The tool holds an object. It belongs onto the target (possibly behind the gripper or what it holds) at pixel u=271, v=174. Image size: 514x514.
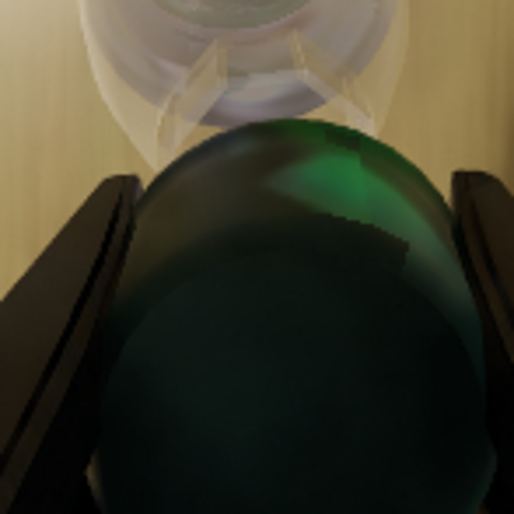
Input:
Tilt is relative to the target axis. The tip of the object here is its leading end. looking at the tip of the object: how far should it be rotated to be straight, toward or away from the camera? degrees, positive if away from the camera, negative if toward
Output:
-2°

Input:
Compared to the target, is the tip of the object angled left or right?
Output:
Right.
